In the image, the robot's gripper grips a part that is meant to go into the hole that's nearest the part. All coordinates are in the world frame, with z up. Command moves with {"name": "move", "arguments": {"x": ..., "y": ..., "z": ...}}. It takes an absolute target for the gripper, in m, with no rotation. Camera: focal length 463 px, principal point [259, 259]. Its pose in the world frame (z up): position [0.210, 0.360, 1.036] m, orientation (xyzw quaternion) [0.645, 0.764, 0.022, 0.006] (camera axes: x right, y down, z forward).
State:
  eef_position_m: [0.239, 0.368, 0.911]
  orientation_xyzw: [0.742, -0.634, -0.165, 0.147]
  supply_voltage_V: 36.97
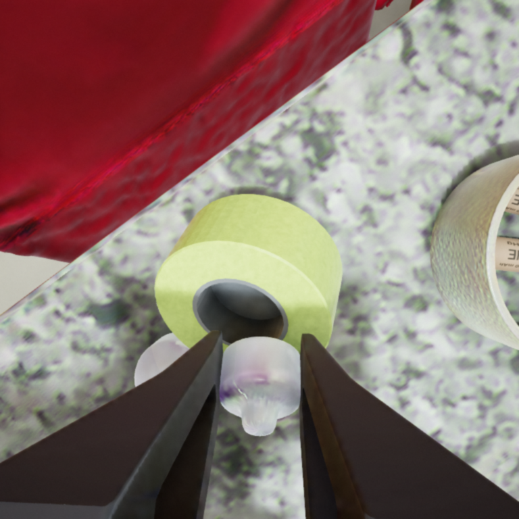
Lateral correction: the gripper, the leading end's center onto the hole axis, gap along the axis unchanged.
{"name": "move", "arguments": {"x": 0.237, "y": 0.358, "z": 0.911}}
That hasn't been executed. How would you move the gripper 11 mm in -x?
{"name": "move", "arguments": {"x": 0.228, "y": 0.368, "z": 0.911}}
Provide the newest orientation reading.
[0.742, -0.634, -0.165, 0.147]
